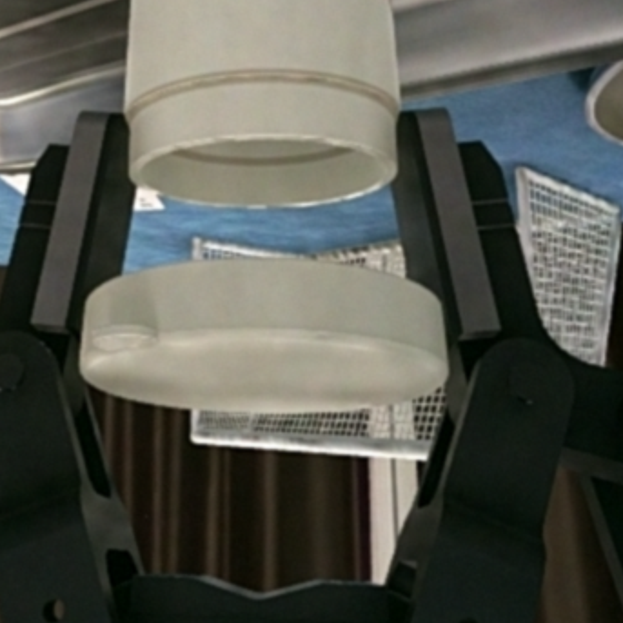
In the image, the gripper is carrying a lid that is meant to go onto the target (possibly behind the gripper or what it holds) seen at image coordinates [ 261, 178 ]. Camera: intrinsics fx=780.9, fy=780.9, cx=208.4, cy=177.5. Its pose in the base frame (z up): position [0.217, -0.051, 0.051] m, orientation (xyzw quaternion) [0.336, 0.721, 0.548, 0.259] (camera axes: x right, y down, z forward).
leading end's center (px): (261, 315)
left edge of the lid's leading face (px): (89, 313)
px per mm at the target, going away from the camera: 1.6
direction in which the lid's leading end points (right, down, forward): [0.03, -0.90, 0.43]
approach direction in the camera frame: [0.01, -0.96, 0.27]

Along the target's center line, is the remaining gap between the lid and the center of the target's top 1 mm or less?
no
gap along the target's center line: 24.0 mm
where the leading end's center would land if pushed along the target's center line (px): (259, 164)
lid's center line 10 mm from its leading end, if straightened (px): (261, 383)

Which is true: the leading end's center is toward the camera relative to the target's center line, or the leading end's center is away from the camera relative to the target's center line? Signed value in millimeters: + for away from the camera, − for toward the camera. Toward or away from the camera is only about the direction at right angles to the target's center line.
-8.2

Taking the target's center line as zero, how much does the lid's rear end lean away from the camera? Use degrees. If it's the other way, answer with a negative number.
-10

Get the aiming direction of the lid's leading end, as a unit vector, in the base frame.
[0.12, 0.13, -0.98]

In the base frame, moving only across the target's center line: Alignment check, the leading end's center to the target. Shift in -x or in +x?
+x

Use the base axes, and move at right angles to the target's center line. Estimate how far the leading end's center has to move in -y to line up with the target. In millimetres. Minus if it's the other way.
-5.9

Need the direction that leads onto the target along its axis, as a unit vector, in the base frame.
[0.00, 0.00, -1.00]
